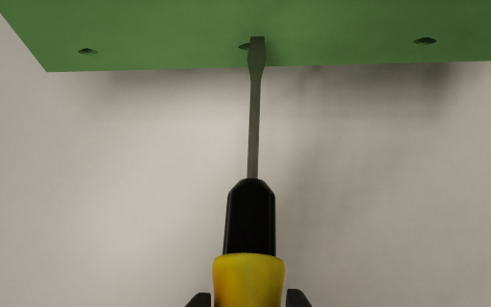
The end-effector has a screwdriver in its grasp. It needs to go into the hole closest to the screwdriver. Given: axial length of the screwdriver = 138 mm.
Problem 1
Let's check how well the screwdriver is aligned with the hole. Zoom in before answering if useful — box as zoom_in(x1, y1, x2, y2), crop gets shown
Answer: zoom_in(140, 0, 310, 170)
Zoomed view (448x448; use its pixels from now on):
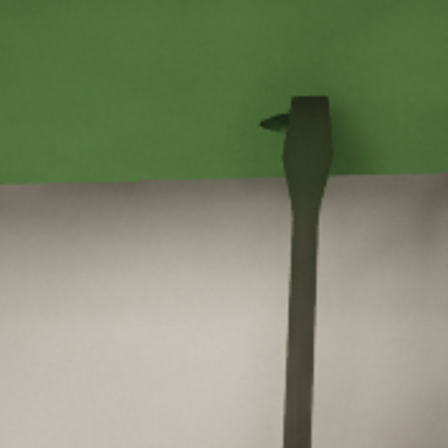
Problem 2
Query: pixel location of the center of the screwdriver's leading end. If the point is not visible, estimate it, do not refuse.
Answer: [309, 96]
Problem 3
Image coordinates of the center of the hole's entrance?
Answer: [287, 123]
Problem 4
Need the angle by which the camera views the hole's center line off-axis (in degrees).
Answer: 51°
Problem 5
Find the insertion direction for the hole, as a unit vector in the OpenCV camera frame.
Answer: [0.06, -0.89, 0.45]
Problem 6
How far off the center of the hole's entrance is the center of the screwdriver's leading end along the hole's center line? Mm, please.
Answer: 1.9 mm
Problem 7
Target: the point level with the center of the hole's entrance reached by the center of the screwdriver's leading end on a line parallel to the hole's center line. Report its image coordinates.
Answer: [310, 83]
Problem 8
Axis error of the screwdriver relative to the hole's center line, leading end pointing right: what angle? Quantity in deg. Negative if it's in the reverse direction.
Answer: -1
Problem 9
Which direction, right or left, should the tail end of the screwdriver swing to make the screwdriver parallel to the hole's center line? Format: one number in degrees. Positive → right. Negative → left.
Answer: -1
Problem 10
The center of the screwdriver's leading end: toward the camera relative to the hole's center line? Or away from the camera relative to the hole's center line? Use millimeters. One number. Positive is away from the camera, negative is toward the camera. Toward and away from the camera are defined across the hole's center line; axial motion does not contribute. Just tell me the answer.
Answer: -7.3
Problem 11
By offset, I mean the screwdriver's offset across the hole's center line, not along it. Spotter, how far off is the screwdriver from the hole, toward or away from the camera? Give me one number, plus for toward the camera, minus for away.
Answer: +7.3 mm
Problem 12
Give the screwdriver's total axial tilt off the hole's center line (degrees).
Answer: 2°
